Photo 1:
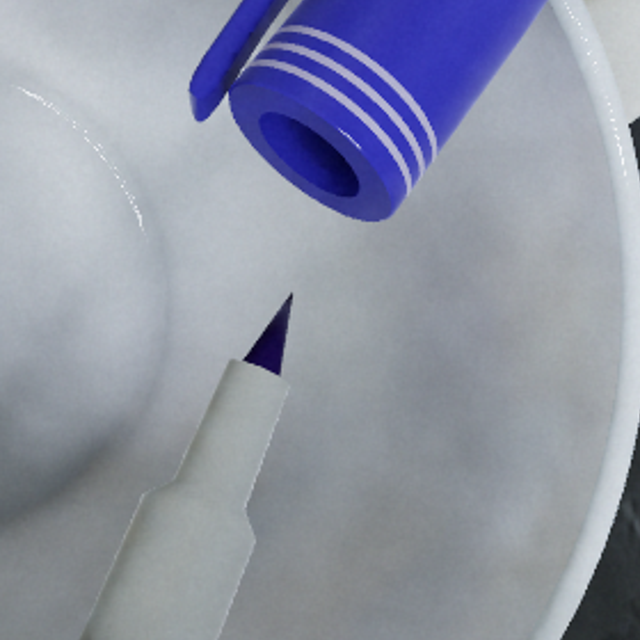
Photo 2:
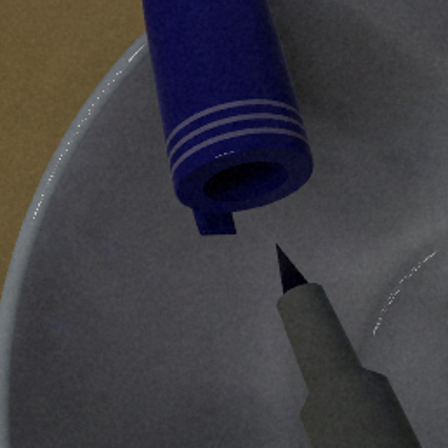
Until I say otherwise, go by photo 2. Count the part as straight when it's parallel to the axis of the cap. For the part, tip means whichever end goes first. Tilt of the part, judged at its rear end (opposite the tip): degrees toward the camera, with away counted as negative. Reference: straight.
11°

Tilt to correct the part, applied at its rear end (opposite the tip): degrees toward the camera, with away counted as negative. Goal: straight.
-11°

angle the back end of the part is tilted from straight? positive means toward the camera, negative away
+11°

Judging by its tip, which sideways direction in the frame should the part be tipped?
Right

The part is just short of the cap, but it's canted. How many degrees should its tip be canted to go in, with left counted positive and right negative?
-9°

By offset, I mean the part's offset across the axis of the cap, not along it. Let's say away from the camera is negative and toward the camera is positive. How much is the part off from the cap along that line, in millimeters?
+6.4 mm

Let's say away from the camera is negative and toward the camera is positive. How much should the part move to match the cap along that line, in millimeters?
-6.4 mm

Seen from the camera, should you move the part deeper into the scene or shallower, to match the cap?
Deeper

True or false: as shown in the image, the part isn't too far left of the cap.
True

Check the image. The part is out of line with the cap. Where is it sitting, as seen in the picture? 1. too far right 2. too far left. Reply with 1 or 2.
1

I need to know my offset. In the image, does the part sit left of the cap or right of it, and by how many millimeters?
Right of it, 1.8 mm
